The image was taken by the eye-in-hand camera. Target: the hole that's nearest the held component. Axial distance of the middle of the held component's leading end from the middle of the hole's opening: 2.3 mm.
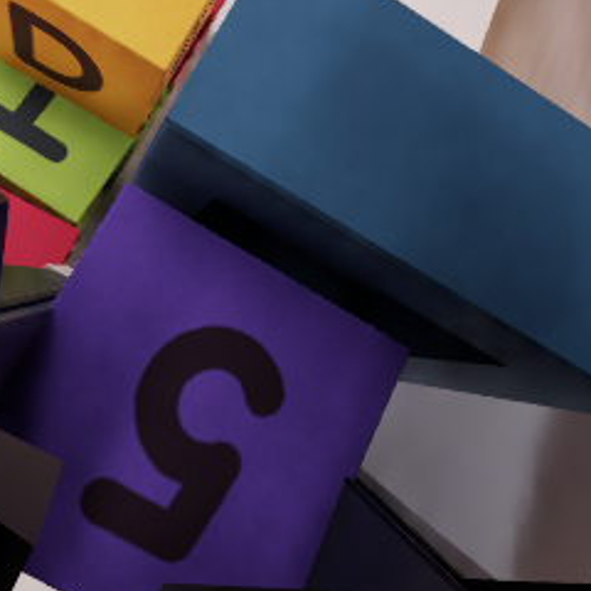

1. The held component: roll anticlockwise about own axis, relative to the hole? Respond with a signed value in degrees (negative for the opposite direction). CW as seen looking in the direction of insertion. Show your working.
Across its leading end, its midline runs from (115, 202) to (340, 335)
Matched to the hole, that would run from (116, 202) to (340, 335)
So it's rolled about 0°
So: 0
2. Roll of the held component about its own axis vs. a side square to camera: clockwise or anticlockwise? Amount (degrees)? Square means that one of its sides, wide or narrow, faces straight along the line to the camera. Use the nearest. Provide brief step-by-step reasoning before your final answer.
Across its leading end, its midline runs from (115, 202) to (340, 335)
Square to the camera, that would run from (116, 207) to (350, 336)
So it's rolled about 12° clockwise
So: clockwise, 12°
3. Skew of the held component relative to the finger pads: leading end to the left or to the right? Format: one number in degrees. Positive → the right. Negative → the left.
0
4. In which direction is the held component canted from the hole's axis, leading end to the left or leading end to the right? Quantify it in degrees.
right, 1°
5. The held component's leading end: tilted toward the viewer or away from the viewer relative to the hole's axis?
toward
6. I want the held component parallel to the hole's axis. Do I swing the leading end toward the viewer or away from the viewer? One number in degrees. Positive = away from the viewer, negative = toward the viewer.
+4
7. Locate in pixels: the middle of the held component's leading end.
(231, 270)
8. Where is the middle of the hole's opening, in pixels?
(298, 291)
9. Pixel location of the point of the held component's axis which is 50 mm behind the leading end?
(91, 530)
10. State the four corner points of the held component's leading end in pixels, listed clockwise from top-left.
(127, 180), (412, 350), (294, 325), (108, 216)
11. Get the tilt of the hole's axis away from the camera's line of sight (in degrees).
77°
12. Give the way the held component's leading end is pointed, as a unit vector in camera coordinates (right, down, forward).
[0.48, -0.85, 0.23]
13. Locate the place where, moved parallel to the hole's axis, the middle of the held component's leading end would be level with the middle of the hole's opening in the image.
(236, 259)
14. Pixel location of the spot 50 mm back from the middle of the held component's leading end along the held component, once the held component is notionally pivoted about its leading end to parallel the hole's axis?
(94, 540)
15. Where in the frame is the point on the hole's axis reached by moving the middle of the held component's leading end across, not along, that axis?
(293, 302)
